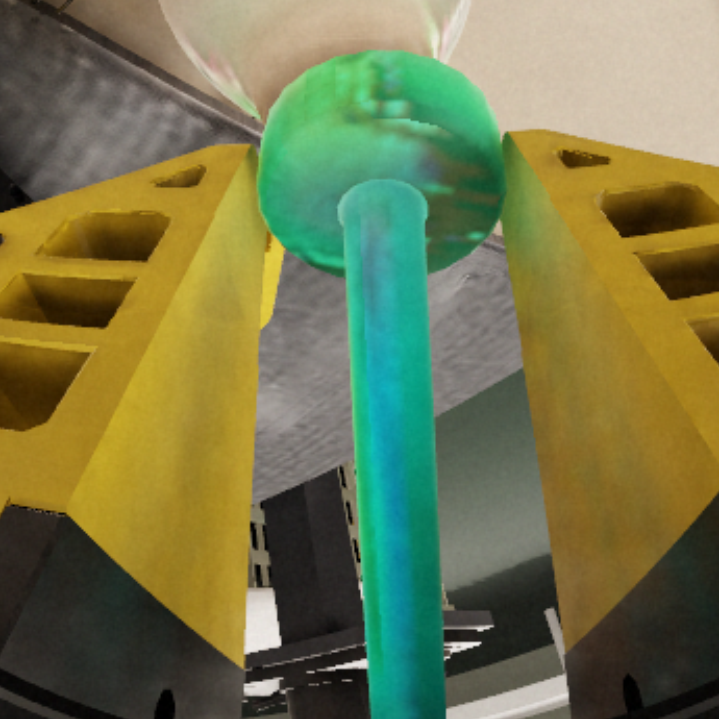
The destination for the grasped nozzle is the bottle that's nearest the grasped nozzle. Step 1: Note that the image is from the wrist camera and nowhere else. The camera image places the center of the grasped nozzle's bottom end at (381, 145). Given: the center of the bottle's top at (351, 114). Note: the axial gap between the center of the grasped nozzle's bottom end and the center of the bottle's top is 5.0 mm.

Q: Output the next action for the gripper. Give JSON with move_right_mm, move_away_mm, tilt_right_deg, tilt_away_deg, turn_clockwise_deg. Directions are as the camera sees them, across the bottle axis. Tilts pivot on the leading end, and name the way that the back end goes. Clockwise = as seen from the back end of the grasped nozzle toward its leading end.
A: {"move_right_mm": -2.8, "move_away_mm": -2.4, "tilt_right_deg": 9, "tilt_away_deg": 6, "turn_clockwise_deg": 0}
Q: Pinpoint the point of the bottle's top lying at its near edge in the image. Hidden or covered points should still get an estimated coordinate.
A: (333, 45)
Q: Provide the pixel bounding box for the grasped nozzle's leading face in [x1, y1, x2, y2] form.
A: [263, 46, 498, 226]
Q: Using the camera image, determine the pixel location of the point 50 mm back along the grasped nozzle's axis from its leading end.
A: (390, 487)
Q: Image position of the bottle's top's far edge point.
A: (367, 173)
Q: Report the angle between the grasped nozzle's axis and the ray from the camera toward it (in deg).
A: 40°
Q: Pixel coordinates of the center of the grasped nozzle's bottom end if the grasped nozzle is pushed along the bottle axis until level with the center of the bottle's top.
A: (374, 121)
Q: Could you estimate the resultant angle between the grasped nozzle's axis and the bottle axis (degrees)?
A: 10°
